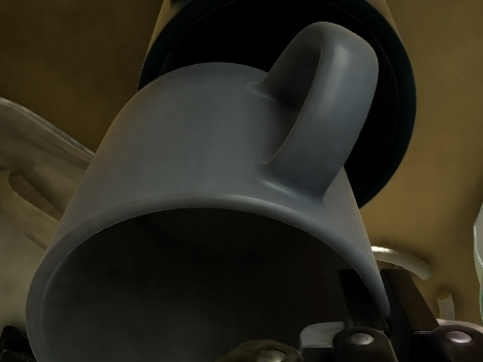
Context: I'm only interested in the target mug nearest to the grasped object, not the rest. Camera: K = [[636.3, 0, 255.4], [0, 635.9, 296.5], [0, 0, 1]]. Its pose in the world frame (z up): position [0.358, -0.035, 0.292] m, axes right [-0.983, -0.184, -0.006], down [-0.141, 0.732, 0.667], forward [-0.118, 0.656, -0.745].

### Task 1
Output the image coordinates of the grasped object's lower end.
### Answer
[222, 168]
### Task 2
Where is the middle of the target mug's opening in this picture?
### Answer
[275, 126]
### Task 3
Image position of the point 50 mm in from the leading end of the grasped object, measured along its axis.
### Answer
[216, 261]
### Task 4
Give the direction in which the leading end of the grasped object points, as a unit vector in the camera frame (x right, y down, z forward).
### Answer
[-0.01, -0.68, 0.74]
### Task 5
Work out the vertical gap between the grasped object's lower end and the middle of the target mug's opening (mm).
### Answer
7.7 mm
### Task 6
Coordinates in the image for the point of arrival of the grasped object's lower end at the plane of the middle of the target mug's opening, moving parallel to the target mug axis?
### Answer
[223, 157]
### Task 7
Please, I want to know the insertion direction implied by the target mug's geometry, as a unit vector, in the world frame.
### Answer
[0.00, 0.00, -1.00]
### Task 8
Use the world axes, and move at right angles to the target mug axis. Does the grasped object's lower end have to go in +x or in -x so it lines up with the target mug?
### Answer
-x
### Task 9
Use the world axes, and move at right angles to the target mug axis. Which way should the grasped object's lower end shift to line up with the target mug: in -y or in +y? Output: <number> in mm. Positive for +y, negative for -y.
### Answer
-15.0
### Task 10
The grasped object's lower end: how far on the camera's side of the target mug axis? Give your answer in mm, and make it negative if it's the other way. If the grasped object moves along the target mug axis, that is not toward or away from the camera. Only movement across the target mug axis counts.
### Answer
-12.4
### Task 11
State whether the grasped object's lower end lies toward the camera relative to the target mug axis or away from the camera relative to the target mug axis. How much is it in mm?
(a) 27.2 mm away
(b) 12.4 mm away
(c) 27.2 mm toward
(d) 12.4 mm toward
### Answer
b
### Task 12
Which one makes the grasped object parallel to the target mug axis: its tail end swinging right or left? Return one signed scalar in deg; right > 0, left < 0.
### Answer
-1
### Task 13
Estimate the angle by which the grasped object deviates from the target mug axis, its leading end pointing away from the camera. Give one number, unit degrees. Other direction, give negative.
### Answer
-1
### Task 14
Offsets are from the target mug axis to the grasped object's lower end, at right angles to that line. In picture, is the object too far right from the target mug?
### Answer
No
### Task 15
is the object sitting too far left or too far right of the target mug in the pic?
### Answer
too far left
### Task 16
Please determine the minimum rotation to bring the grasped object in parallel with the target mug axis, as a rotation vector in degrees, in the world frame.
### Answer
[1, 1, 0]
